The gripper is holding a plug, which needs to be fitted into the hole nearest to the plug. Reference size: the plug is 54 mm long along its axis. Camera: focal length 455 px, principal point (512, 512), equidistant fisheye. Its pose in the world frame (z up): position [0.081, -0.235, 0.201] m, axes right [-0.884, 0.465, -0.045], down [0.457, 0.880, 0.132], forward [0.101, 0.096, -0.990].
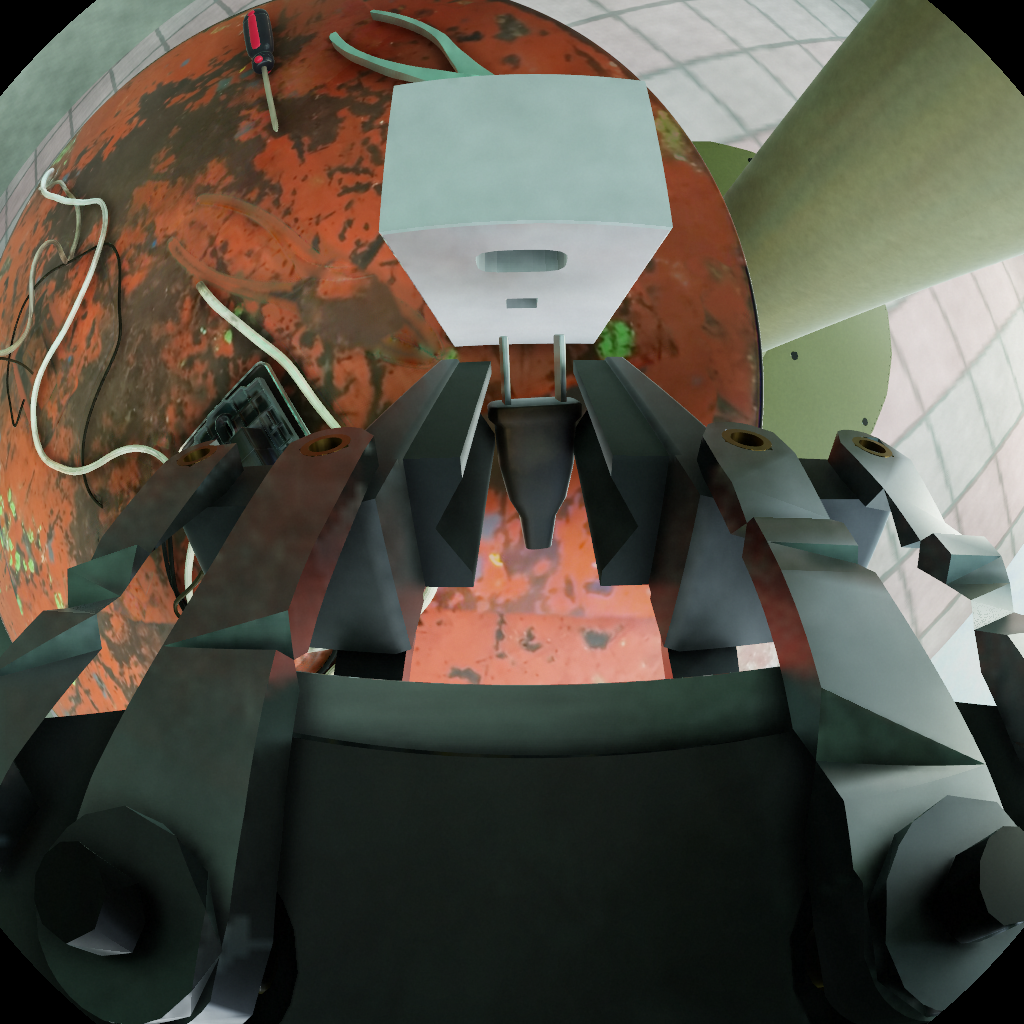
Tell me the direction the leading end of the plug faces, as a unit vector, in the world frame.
[-0.42, -0.87, 0.26]

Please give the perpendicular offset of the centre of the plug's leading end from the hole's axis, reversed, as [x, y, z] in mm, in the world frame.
[1.6, -0.8, -4.4]

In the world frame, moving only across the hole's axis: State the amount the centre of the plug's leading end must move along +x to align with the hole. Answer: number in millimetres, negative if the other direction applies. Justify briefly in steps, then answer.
Move right ≈ -1.8 mm, along [-0.90, 0.44, 0.00]
Move to the far side ≈ 4.4 mm, along [0.00, 0.00, -1.00]
x: -1.8 × -0.9 + 4.4 × 0.0 = 1.6 mm
So: 1.6

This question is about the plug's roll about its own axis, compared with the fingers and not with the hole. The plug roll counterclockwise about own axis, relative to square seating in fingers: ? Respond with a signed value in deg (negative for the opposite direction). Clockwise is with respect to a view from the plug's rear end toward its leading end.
-10

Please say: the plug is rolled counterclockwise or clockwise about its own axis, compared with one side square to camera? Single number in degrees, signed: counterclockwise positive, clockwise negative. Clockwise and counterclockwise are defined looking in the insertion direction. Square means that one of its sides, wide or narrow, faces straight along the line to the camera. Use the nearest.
-11

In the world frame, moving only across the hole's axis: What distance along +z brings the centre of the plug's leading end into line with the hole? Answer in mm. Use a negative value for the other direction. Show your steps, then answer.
Move right ≈ -1.8 mm, along [-0.90, 0.44, 0.00]
Move to the far side ≈ 4.4 mm, along [0.00, 0.00, -1.00]
z: -1.8 × 0.0 + 4.4 × -1.0 = -4.4 mm
So: -4.4

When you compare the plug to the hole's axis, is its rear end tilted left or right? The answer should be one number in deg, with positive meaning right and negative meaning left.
1

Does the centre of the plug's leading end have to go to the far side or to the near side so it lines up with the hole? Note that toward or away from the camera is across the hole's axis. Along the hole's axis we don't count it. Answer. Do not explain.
Far side

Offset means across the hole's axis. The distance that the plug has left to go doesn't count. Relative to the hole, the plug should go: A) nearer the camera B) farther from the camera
B

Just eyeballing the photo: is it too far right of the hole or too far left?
It's too far right.

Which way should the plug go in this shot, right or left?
It should go left.

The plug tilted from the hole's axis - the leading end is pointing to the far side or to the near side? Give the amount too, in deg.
Near side, 15 degrees

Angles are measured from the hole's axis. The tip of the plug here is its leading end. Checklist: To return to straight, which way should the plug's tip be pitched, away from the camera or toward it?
The tip should be pitched 15° away from the camera.

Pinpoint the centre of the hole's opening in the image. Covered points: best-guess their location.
(521, 261)

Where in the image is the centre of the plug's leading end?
(531, 334)

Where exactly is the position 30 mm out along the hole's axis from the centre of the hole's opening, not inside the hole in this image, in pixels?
(525, 375)

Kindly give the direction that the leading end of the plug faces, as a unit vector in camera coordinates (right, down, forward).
[-0.04, -0.92, -0.38]

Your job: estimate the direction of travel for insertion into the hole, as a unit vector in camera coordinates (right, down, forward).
[-0.02, -0.99, -0.13]

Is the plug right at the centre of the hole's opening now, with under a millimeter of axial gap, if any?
No

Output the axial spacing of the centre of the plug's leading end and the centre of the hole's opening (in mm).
21.0 mm

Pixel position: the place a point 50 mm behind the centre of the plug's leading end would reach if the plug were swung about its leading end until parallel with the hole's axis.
(536, 547)

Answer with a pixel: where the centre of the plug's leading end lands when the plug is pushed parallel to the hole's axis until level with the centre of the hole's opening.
(528, 254)
